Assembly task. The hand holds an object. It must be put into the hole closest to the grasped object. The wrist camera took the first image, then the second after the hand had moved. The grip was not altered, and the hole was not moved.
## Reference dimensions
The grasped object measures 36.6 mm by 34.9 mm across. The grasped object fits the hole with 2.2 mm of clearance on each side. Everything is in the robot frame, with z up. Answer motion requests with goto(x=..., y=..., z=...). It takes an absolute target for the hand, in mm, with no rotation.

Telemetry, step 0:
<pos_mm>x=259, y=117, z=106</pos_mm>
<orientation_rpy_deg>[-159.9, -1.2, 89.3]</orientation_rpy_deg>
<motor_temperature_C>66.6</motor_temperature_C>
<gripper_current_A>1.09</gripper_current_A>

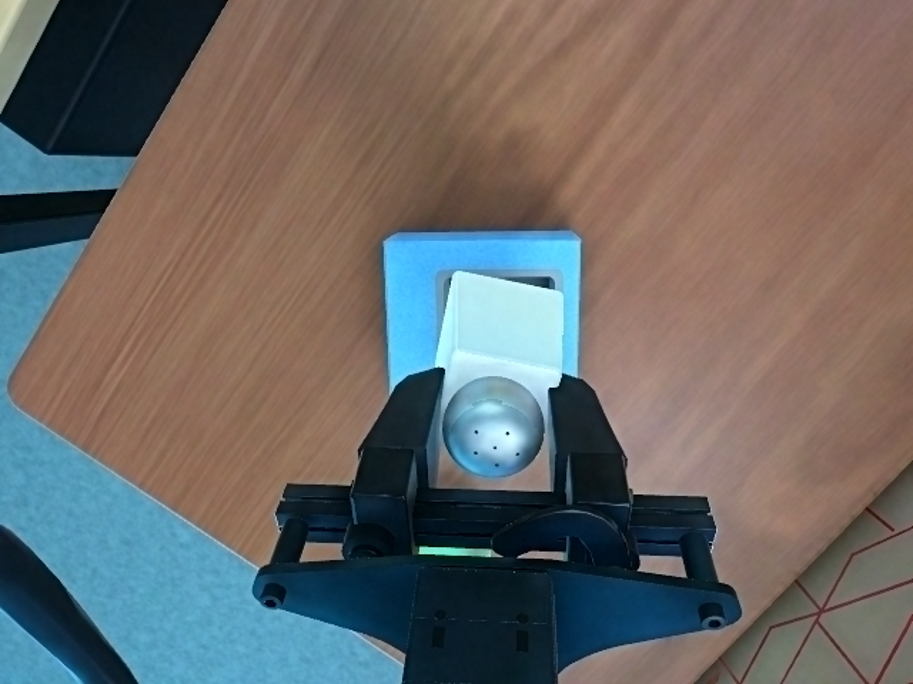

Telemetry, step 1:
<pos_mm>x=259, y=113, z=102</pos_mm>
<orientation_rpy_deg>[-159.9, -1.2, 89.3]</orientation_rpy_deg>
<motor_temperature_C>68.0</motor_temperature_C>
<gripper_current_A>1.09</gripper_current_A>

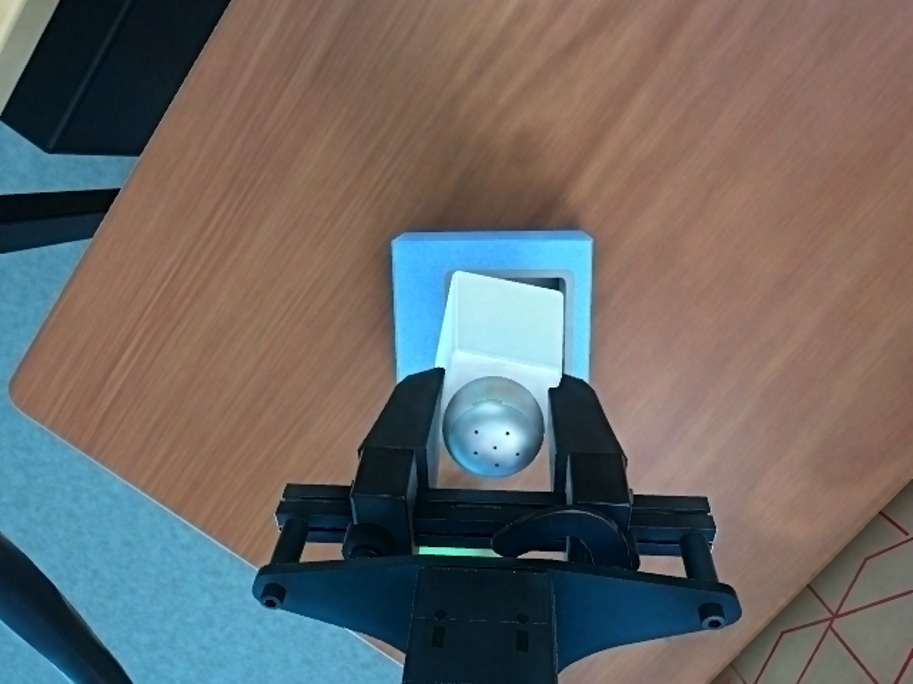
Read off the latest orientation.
[-159.9, -1.2, 89.3]
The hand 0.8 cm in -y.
goto(x=259, y=105, z=102)
